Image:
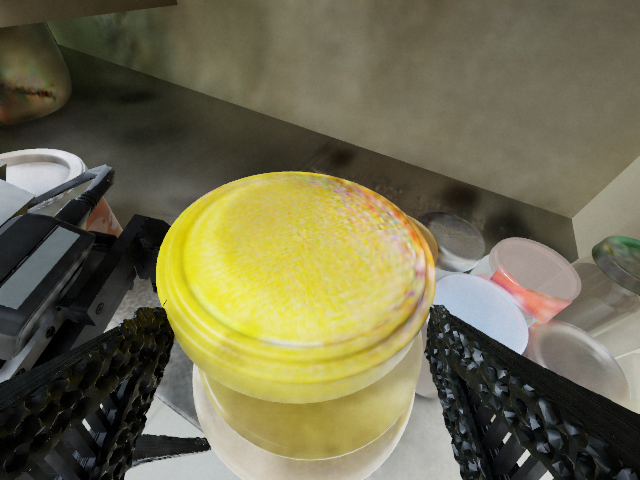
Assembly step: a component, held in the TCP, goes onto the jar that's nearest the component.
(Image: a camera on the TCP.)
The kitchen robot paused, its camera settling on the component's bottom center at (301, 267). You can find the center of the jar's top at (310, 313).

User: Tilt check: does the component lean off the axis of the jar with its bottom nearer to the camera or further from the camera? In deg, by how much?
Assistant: nearer, 3.7°

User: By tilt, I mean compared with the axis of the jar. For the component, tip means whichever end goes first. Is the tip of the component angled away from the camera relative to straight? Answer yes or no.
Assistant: no

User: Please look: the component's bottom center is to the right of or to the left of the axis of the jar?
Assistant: left

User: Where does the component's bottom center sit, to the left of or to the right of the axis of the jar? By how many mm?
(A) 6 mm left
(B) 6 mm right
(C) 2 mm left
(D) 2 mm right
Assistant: A

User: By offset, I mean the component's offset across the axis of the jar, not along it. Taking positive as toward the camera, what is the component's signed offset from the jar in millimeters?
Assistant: -17 mm

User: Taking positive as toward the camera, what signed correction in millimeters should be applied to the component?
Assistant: +17 mm
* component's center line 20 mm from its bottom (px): (303, 238)
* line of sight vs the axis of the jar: 26.6°
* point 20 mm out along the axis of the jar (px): (313, 292)
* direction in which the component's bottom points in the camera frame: [-0.09, 0.71, 0.70]
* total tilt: 3.8°
